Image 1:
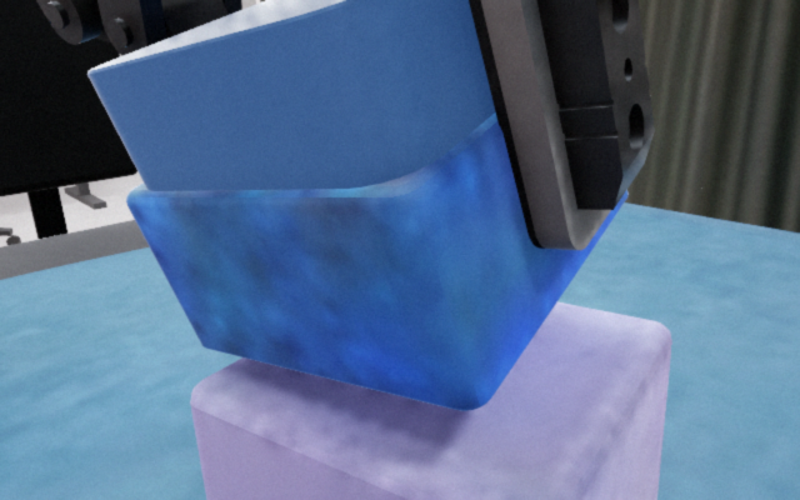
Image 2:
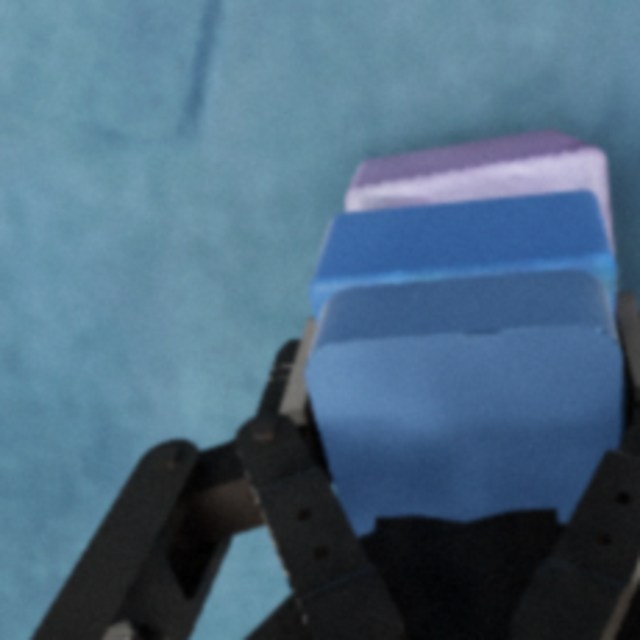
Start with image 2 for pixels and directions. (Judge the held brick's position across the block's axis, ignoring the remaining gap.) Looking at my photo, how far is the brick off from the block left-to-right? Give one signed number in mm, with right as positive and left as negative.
-6 mm
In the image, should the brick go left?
No
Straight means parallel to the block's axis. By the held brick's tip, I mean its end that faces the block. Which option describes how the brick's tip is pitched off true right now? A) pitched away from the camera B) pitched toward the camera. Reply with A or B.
B
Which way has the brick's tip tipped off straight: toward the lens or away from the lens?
Toward the lens, by 14°.
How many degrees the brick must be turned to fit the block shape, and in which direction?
2° counterclockwise
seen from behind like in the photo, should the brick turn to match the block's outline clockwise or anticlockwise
anticlockwise
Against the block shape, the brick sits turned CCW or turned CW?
CW
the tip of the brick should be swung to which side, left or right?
left
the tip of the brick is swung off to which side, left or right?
right
